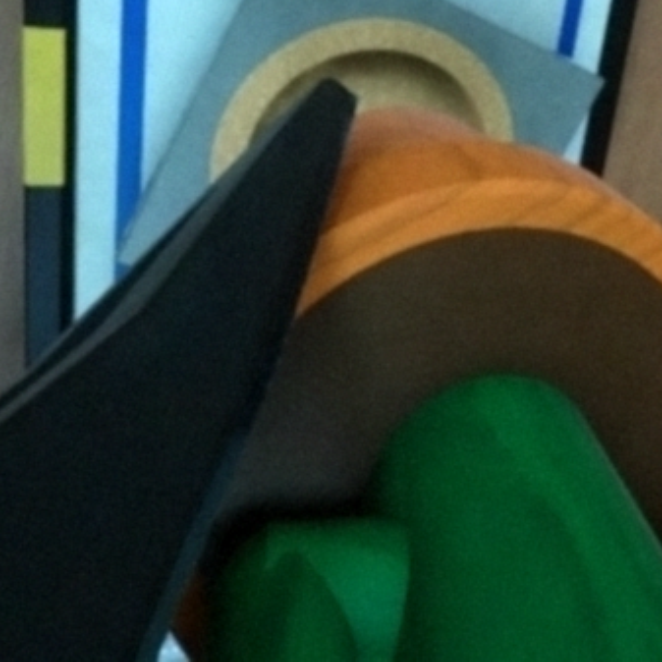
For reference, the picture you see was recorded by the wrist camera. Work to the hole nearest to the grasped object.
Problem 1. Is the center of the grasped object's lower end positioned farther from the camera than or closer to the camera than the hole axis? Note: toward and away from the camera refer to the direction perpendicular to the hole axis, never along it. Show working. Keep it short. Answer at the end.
Leading end at x=393, y=226, hole at x=372, y=165
Gap along the axis ≈ 22.4 mm
Pushed straight in, it lands at x=374, y=170
Its miss has a component of 5.2 px farther from the camera
Scale that way ≈ 4.27 px/mm
Offset = 5.2 / 4.27 = 1.2 mm
Final answer: farther
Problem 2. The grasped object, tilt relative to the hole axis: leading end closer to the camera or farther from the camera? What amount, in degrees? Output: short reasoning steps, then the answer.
If it were straight, the grasped object would be seen about 33° from end-on
It's seen about 26° from end-on
Its back end leans 33 - 26 = 7° closer to the camera, so its leading end points farther from the camera
Final answer: 7° farther
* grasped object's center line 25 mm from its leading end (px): x=420, y=302
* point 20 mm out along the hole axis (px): x=388, y=213
